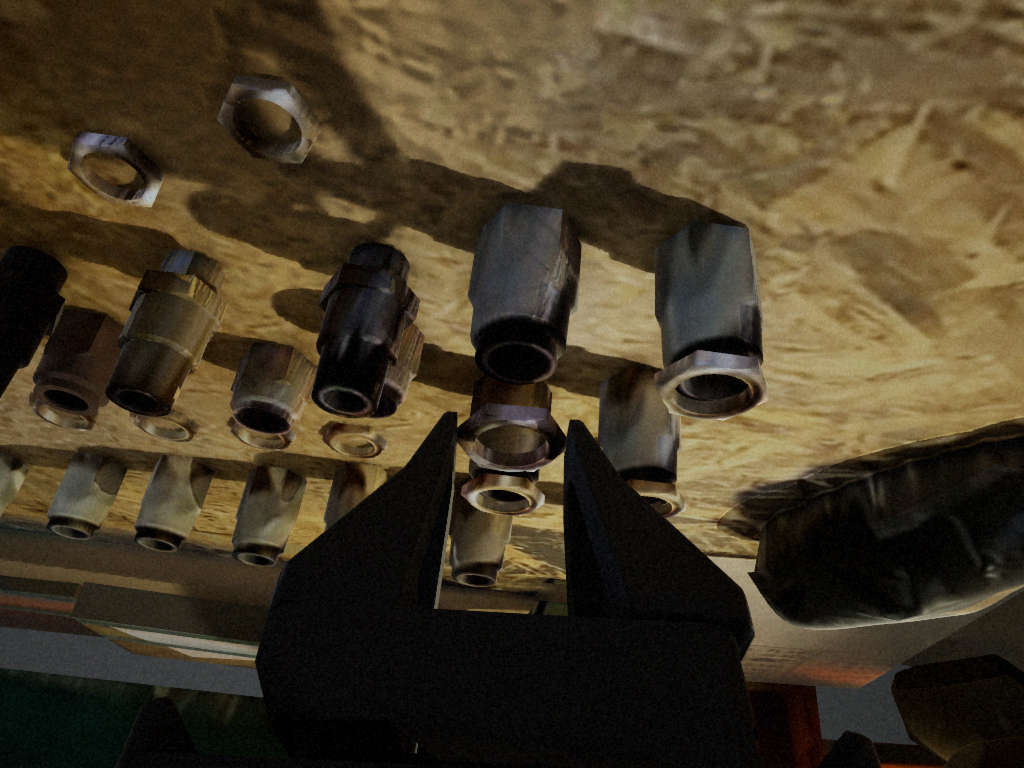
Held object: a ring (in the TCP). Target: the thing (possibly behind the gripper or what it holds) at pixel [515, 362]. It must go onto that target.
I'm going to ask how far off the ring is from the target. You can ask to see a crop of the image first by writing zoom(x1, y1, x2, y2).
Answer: zoom(410, 300, 600, 490)
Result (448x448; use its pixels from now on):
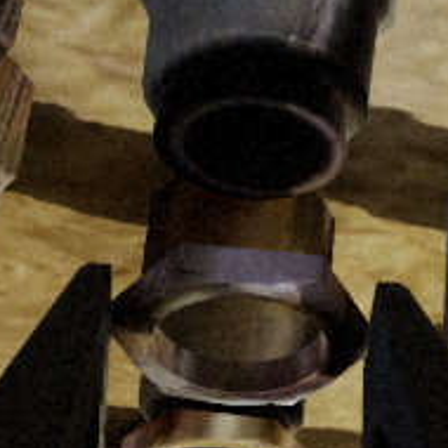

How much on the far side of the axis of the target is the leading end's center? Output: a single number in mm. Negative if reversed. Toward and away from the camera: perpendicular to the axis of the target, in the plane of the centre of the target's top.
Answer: 11

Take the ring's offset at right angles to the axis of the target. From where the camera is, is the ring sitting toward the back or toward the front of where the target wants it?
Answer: back

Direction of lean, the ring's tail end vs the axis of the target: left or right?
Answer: Right

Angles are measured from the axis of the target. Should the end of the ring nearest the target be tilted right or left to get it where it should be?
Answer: right

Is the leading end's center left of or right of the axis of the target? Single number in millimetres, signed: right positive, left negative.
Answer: 1

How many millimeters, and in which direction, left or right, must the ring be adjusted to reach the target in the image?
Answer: 1 mm, left

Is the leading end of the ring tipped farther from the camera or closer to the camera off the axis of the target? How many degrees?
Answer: Farther, 5.2°

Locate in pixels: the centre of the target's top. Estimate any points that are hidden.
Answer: (249, 147)

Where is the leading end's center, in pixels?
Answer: (240, 315)

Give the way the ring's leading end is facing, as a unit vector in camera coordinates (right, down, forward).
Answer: [0.04, -0.80, 0.60]

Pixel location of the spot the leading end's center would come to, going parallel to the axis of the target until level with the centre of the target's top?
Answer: (253, 200)
